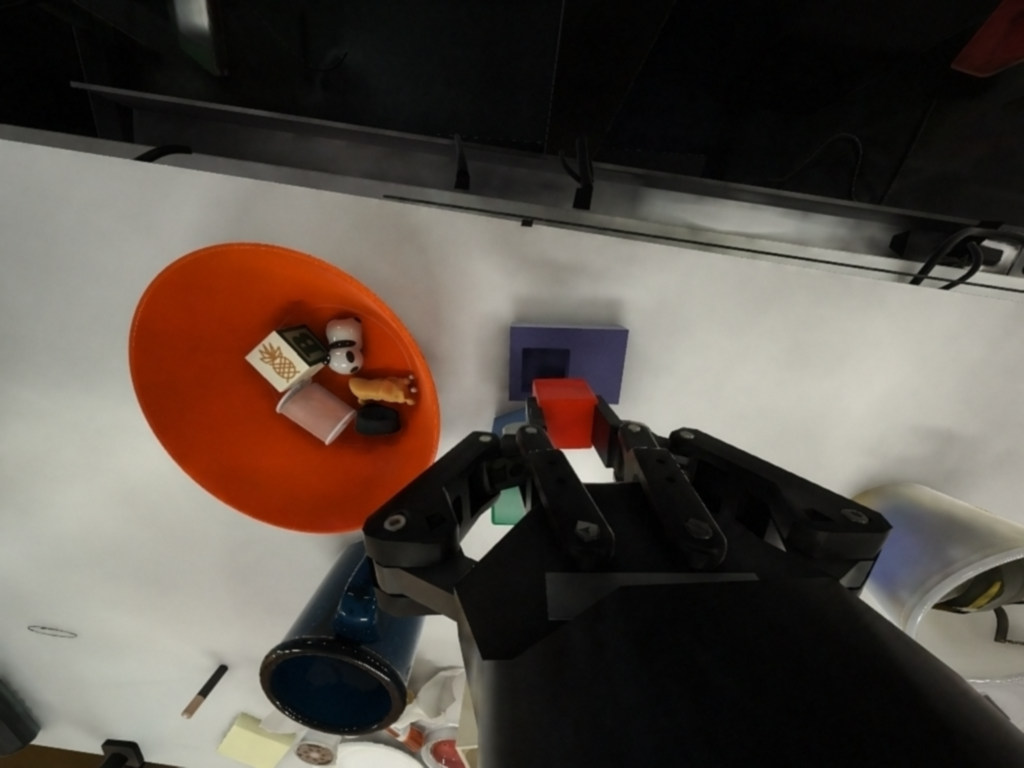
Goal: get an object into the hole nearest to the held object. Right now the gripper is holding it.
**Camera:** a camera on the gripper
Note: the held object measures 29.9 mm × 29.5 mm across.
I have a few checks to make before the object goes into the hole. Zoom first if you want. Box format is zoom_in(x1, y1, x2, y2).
zoom_in(480, 310, 620, 450)
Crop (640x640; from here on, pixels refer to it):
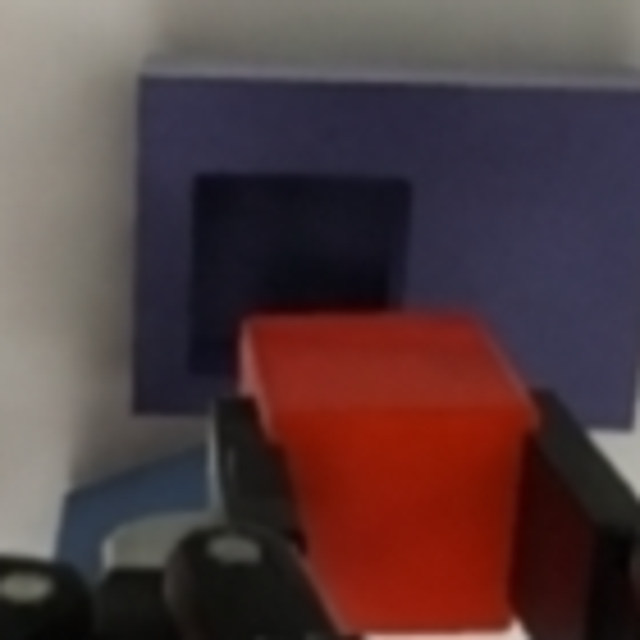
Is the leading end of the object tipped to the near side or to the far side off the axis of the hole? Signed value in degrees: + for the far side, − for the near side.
-4.4
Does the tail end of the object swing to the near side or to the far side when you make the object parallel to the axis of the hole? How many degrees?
4.4° to the near side
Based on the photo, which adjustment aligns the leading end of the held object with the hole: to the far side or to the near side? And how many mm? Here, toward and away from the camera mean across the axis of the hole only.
11.5 mm to the near side
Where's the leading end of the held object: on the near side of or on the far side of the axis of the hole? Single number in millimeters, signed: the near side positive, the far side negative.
-11.5
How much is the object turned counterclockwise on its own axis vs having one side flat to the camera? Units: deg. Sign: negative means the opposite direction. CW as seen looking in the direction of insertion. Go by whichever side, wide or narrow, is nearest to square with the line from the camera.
-21.2
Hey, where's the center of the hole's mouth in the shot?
(296, 279)
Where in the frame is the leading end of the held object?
(353, 416)
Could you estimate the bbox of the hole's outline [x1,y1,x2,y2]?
[185, 170, 414, 383]
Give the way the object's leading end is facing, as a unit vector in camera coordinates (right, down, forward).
[-0.03, -0.38, 0.92]
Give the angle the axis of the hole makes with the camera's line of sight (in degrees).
16.8
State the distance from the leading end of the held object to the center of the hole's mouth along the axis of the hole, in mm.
27.3
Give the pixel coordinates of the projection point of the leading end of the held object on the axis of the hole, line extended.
(307, 340)
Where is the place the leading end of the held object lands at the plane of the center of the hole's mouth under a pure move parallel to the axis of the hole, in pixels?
(337, 347)
